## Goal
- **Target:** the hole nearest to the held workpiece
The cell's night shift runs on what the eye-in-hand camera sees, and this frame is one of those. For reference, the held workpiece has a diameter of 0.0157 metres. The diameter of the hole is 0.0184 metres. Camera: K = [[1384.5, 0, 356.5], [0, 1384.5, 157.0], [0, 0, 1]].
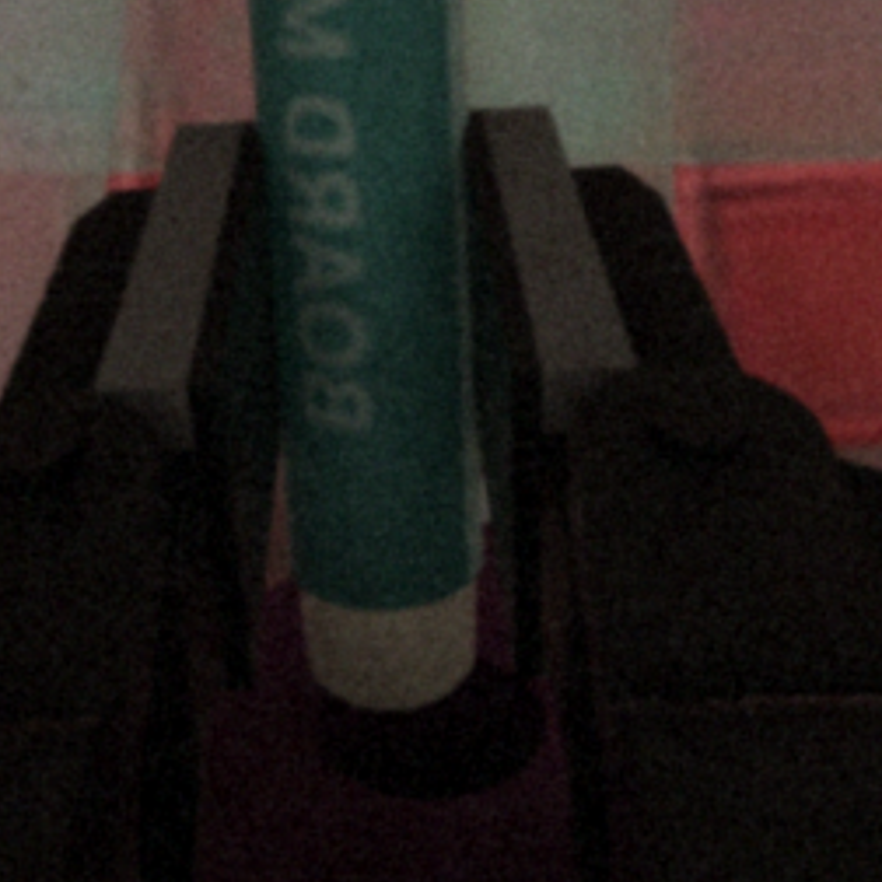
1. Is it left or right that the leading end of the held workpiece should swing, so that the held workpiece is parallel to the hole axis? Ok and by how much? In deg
0°
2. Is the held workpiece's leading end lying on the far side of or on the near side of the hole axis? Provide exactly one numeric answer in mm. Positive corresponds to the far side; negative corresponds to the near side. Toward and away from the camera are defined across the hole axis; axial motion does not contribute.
5
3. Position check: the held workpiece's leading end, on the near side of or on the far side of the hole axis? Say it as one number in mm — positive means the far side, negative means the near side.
5
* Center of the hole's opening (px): [430, 719]
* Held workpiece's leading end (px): [392, 663]
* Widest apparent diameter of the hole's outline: 232 px
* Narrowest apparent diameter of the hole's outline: 146 px
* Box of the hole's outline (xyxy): [314, 652, 547, 798]
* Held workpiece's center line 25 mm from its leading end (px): [376, 383]
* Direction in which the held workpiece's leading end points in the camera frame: [0.05, 0.97, 0.25]
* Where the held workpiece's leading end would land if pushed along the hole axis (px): [393, 685]
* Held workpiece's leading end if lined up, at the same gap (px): [429, 697]
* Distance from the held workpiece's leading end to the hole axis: 6 mm
